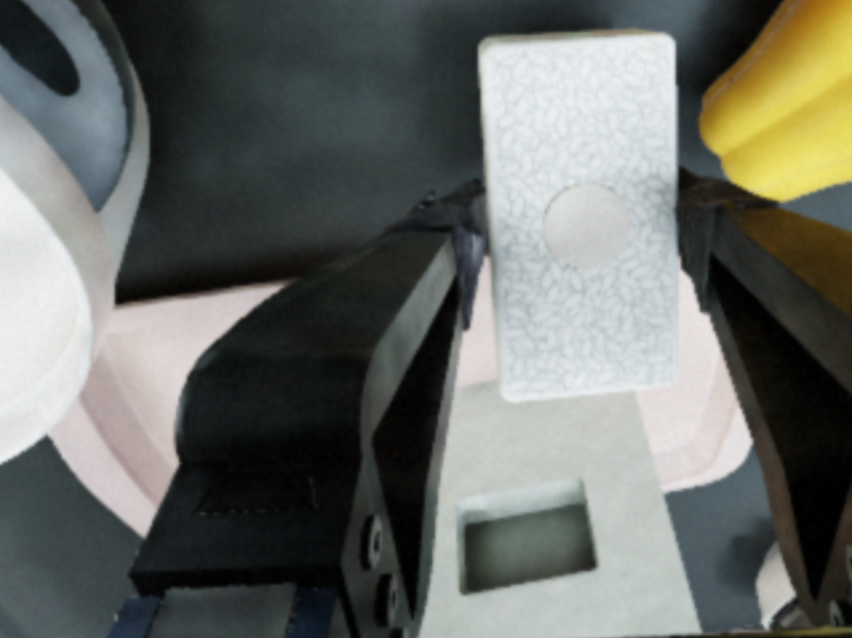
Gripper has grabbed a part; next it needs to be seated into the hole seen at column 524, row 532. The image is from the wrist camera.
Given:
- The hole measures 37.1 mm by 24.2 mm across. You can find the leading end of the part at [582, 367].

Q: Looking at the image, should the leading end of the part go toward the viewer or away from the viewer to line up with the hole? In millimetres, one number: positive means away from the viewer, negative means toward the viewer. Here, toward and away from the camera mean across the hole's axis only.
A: -0.4
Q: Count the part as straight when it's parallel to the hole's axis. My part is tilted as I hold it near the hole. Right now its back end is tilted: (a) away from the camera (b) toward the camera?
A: a
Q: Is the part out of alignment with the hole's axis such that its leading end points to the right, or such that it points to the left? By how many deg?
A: 4 degrees left
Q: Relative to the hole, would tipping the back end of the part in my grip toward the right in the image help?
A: No
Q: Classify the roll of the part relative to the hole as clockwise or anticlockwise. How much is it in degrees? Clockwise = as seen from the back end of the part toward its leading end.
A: 0 degrees
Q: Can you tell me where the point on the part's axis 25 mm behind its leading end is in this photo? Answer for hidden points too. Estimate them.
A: [577, 256]
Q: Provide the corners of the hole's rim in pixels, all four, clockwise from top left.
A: [455, 499], [582, 476], [600, 569], [459, 596]
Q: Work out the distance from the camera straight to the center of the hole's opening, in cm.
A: 22.1 cm
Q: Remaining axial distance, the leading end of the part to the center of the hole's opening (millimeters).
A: 72.5 mm
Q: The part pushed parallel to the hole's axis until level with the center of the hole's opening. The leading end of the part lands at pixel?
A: [591, 520]
